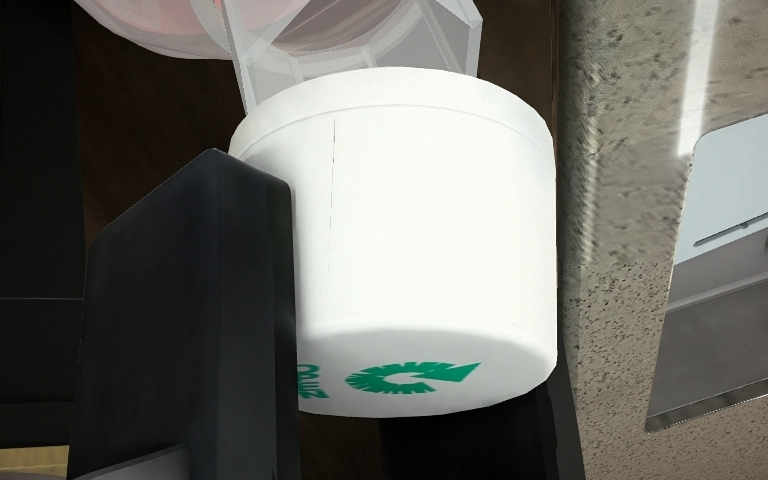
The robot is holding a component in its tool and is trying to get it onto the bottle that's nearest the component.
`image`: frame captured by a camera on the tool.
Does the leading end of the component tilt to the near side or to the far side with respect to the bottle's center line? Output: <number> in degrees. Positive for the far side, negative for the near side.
-10
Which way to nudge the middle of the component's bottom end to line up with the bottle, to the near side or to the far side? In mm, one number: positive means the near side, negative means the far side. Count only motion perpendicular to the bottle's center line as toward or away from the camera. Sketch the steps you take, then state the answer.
Leading end at (390, 161), bottle at (365, 79)
Gap along the axis ≈ 10.4 mm
Pushed straight on, it lands at (365, 95)
Its miss has a component of 15.3 px to the far side
Scale that way ≈ 6.81 px/mm
Offset = 15.3 / 6.81 = 2.2 mm
Final answer: 2.2
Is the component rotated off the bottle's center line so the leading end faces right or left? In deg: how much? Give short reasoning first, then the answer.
Leading end at (390, 161)
20 mm back along its center line: (394, 347)
If it were straight, that would be at (449, 317)
The difference has a component of 63.5 px left
At about 10.96 px/mm, that's 63.5 / 10.96 = 5.8 mm
Its rear end leans asin(5.8 / 20) = 17° that way, so its leading end points right
Final answer: right, 17 degrees
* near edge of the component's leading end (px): (343, 67)
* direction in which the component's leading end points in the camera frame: [-0.02, -0.91, 0.42]
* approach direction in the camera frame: [-0.26, -0.75, 0.61]
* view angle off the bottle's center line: 42 degrees
